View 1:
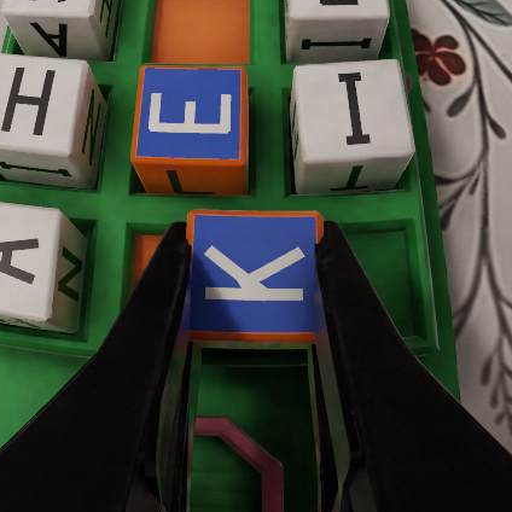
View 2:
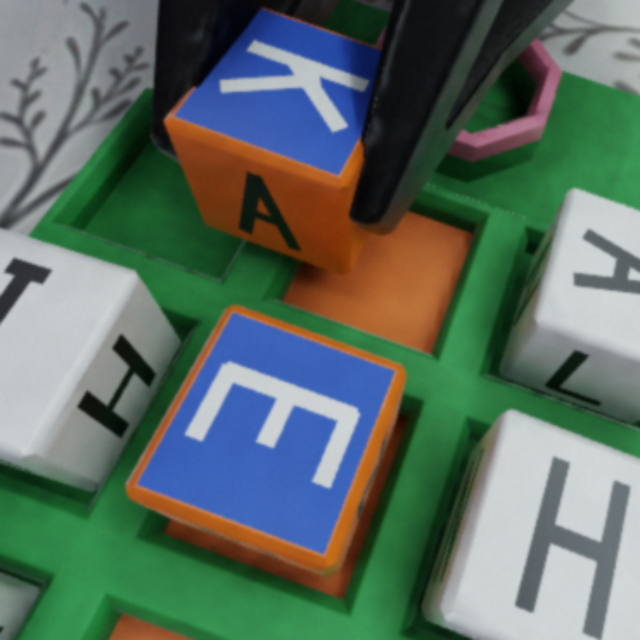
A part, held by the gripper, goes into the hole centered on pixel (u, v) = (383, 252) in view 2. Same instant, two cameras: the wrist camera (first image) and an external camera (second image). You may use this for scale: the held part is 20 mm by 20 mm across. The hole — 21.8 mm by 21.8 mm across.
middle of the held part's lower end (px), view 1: (253, 293)
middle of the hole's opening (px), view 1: (188, 286)
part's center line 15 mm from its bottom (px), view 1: (254, 279)
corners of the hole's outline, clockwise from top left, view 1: (127, 223), (254, 226), (255, 349), (119, 344)
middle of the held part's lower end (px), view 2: (308, 192)
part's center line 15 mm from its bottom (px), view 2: (299, 117)
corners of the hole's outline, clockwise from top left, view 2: (336, 161), (487, 213), (436, 357), (264, 297)
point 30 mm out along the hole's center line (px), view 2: (396, 104)
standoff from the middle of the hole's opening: 5.3 mm
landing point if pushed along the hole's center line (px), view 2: (310, 213)
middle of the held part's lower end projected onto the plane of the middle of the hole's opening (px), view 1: (253, 298)
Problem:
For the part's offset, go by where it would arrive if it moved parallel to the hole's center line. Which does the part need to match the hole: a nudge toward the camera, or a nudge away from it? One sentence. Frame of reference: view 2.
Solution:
It needs a nudge toward the camera.
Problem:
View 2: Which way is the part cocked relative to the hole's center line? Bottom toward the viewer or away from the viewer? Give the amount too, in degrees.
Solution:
0°
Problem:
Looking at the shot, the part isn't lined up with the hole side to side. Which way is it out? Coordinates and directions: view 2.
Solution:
Left
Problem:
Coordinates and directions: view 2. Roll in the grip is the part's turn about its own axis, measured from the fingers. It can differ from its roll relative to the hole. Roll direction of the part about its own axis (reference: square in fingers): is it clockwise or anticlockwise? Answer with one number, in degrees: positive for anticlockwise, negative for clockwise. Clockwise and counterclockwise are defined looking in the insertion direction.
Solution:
-1
